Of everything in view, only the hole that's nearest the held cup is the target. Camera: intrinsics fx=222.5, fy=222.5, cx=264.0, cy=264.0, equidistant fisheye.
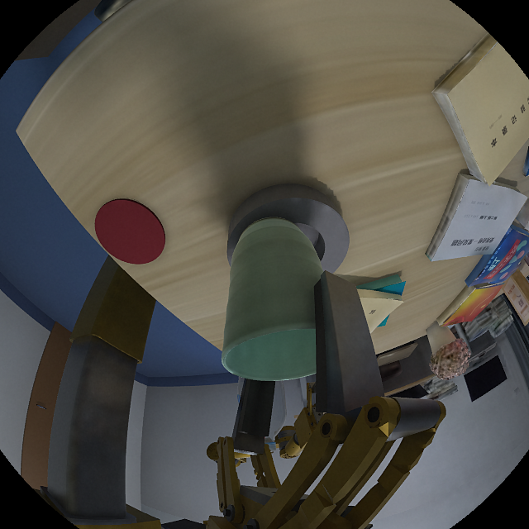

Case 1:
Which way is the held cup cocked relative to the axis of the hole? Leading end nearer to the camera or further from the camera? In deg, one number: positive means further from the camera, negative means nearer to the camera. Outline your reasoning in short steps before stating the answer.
If it were straight, the held cup would be seen about 40° from end-on
It's seen about 39° from end-on
Its tail end leans 40 - 39 = 1° nearer to the camera, so its leading end points further from the camera
Answer: 1

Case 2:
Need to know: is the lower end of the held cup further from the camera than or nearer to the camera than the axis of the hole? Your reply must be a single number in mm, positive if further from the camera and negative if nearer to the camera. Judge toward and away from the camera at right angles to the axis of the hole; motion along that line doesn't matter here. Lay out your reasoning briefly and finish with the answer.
Leading end at (271, 245), hole at (290, 254)
Gap along the axis ≈ 5.1 mm
Pushed straight in, it lands at (270, 241)
Its miss has a component of 15.9 px nearer to the camera
Scale that way ≈ 0.78 px/mm
Offset = 15.9 / 0.78 = 20.4 mm
Answer: -20.4
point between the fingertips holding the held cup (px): (293, 314)
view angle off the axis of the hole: 43°
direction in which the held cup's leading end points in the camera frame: [-0.06, -0.69, 0.72]
